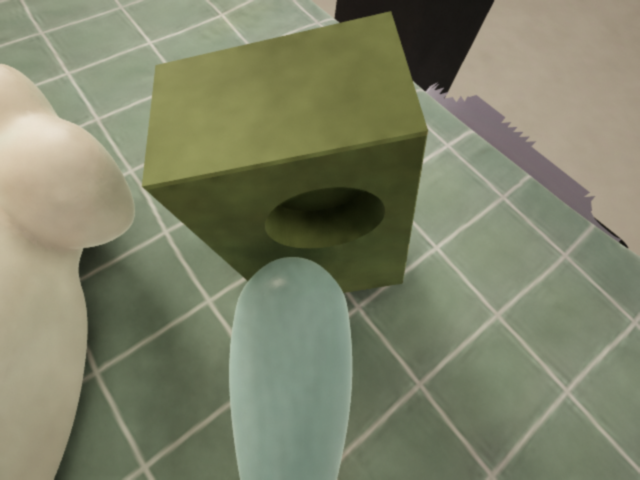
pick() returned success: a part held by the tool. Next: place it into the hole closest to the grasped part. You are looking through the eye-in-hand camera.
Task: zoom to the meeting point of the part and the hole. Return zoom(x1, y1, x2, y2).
zoom(120, 80, 500, 460)
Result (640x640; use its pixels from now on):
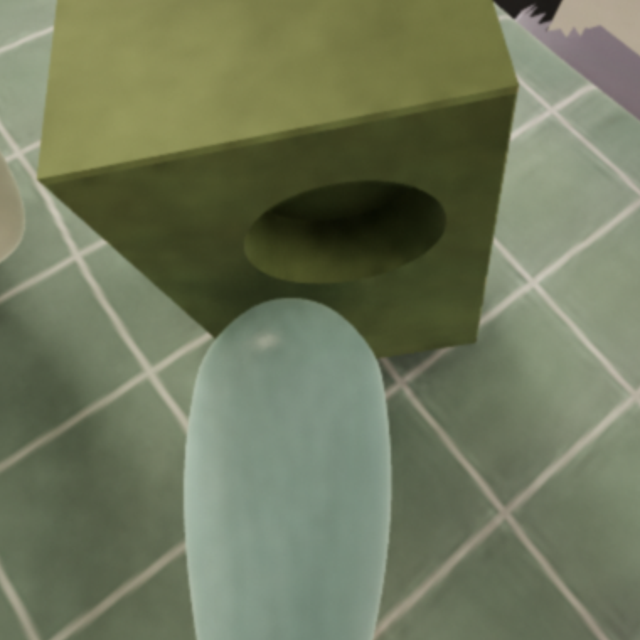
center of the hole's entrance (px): (343, 239)
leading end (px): (291, 301)
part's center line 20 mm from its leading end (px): (288, 424)
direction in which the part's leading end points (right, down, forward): [0.00, -0.94, 0.34]
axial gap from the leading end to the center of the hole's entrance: 3.1 mm
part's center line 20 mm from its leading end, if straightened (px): (302, 421)
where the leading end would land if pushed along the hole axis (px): (290, 284)
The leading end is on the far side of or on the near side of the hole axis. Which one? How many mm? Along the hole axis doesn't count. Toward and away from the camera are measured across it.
14.2 mm to the far side
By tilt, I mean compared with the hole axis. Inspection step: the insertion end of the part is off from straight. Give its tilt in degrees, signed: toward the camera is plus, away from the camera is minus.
5.3°
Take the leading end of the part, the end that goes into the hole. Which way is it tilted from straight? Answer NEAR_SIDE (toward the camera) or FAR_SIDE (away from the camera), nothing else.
NEAR_SIDE
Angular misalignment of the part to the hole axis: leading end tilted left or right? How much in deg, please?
6.7 degrees right
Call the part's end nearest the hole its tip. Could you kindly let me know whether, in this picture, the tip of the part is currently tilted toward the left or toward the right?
The tip is tilted toward the right.
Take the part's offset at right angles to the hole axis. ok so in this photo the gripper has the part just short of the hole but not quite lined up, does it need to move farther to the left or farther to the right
farther to the right
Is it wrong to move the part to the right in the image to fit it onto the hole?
No
